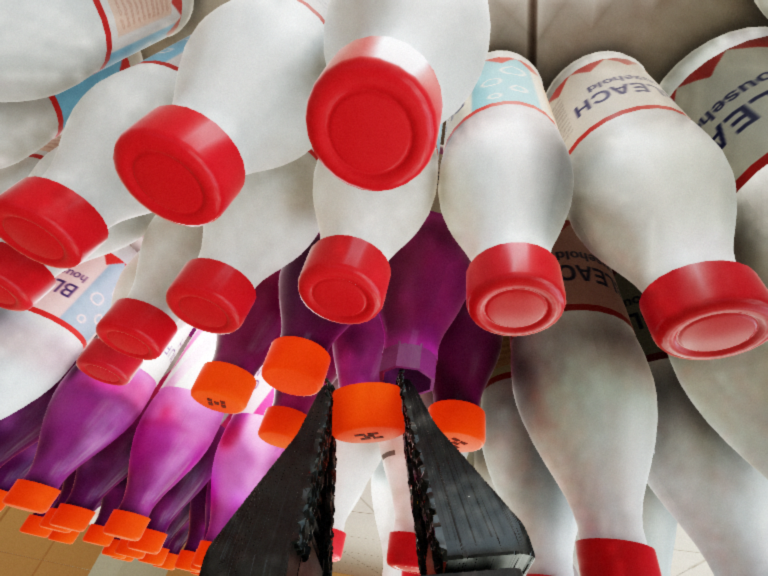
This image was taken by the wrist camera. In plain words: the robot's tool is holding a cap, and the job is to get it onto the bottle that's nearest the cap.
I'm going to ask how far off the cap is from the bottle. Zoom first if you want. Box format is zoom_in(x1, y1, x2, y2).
zoom_in(220, 280, 440, 500)
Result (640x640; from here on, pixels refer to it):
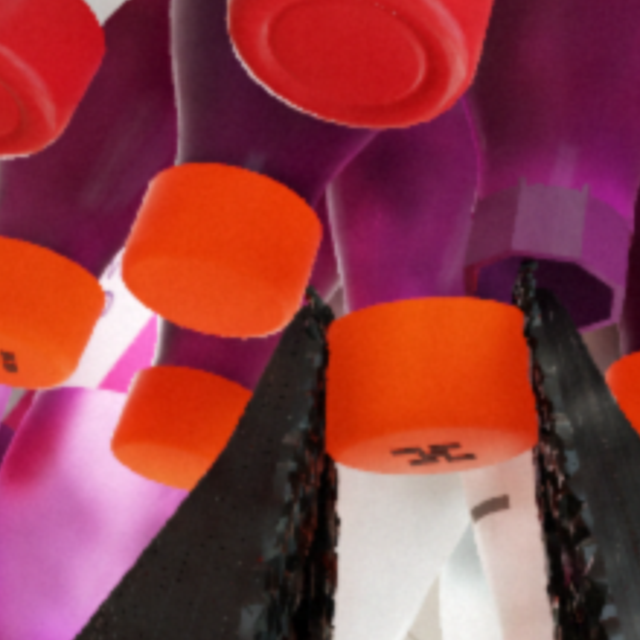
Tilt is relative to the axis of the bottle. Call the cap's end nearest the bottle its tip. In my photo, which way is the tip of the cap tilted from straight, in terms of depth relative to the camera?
Toward the camera
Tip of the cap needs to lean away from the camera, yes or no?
Yes
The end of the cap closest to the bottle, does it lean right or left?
It leans left.
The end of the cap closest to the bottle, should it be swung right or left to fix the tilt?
It should be swung right.
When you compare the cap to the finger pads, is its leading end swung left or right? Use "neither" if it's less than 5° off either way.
neither
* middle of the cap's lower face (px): (428, 335)
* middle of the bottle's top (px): (542, 295)
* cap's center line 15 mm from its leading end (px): (433, 446)
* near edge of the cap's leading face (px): (433, 297)
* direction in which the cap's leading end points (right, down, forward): [-0.07, -0.83, 0.56]
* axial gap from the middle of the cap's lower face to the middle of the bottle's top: 8.8 mm
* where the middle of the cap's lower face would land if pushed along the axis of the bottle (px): (439, 280)
